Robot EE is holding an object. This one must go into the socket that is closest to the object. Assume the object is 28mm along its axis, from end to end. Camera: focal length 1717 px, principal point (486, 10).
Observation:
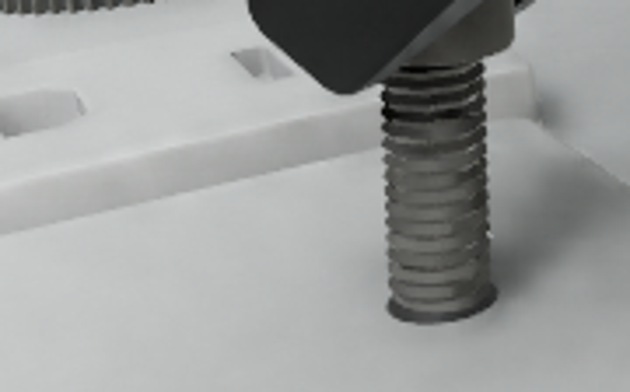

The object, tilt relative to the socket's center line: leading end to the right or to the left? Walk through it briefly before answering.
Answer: Leading end at (439, 291)
20 mm back along its center line: (431, 47)
If it were straight, that would be at (407, 49)
The difference has a component of 23.8 px to the right
At about 13.15 px/mm, that's 23.8 / 13.15 = 1.8 mm
Its upper end leans asin(1.8 / 20) = 5° that way, so its leading end points to the left
Answer: Left

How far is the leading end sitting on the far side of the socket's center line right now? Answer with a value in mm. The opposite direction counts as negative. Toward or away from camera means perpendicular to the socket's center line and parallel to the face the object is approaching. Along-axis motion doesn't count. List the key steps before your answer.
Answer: Leading end at (439, 291), socket at (442, 298)
Gap along the axis ≈ 1.5 mm
Pushed straight in, it lands at (442, 308)
Its miss has a component of 10.3 px nearer to the camera
Scale that way ≈ 5.17 px/mm
Offset = 10.3 / 5.17 = 2.0 mm
Answer: -2.0

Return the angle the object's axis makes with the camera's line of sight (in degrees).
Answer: 67 degrees

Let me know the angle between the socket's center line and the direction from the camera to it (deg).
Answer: 66 degrees

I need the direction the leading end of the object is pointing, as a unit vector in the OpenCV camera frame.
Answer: [0.03, 0.97, 0.25]
